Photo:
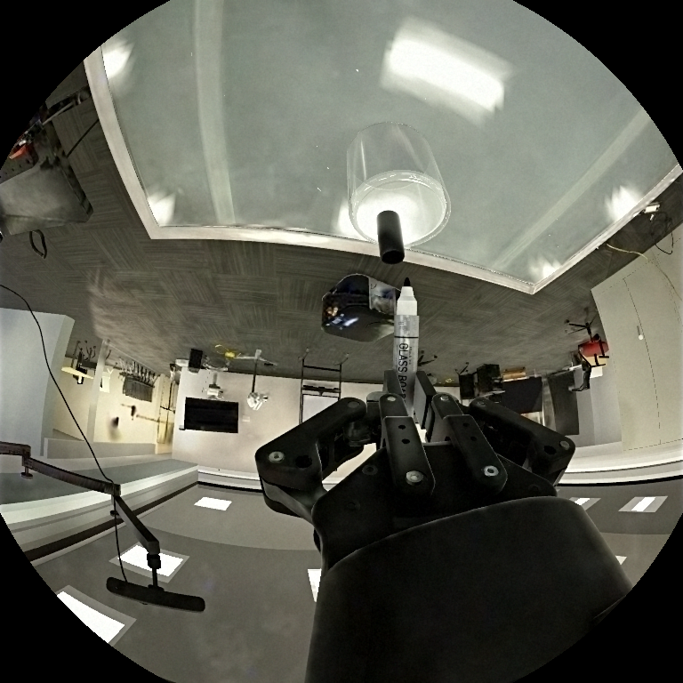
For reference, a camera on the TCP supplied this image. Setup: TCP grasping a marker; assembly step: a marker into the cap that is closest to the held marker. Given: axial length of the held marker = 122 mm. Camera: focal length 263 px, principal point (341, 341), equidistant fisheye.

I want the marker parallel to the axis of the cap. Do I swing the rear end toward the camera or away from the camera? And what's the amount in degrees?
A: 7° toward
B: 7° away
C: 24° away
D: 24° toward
D
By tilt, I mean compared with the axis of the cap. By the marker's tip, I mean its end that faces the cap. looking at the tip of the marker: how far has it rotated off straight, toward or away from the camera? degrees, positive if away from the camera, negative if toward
-24°
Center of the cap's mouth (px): (392, 257)
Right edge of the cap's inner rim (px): (402, 256)
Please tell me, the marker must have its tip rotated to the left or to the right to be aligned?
To the left.
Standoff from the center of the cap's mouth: 13.9 mm
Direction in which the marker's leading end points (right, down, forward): [0.02, -1.00, -0.08]
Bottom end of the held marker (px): (407, 277)
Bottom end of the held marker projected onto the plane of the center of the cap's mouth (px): (404, 260)
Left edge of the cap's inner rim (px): (382, 258)
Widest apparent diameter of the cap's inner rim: 20 px
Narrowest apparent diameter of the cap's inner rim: 13 px
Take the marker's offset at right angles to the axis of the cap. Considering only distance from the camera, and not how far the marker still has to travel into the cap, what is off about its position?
It is too far from the camera
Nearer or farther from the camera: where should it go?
nearer
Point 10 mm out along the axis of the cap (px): (393, 269)
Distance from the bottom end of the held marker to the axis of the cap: 8.9 mm
